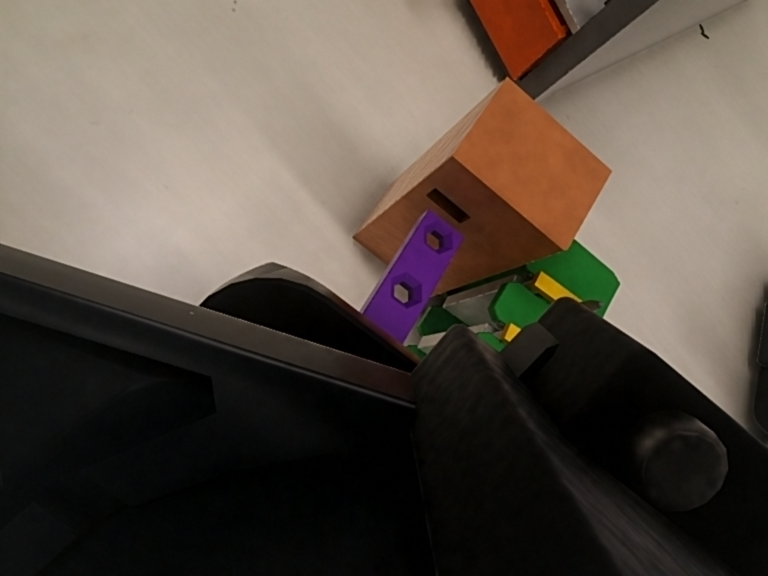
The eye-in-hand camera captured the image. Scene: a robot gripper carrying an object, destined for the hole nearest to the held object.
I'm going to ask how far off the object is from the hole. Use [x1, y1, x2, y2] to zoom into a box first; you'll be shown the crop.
[320, 160, 520, 360]
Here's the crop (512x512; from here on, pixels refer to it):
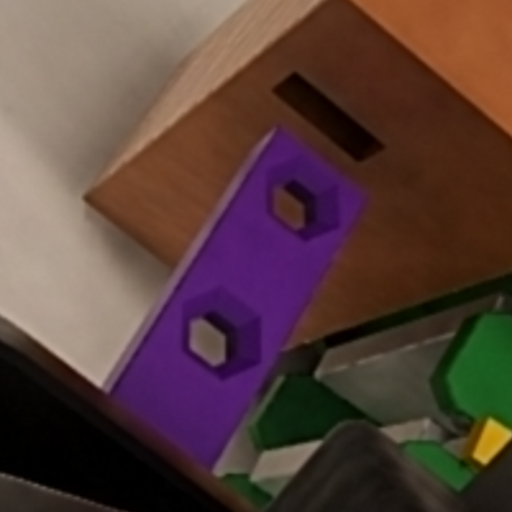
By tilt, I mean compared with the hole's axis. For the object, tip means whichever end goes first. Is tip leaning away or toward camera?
away
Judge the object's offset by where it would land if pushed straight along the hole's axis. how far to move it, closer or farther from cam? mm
farther, 1.9 mm
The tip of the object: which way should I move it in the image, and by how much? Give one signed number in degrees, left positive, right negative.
-2°
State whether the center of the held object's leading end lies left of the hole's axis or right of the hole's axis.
Right
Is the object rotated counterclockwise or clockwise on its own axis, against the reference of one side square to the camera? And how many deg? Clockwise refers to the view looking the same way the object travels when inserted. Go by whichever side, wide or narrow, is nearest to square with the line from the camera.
Clockwise, 12°
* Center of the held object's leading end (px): (311, 171)
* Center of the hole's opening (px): (327, 118)
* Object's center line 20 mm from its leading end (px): (224, 315)
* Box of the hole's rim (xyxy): [269, 70, 387, 163]
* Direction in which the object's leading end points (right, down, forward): [0.47, -0.75, 0.47]
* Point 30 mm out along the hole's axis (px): (177, 341)
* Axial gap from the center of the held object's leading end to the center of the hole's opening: 7.2 mm
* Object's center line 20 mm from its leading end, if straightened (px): (210, 322)
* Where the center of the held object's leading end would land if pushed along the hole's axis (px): (345, 119)
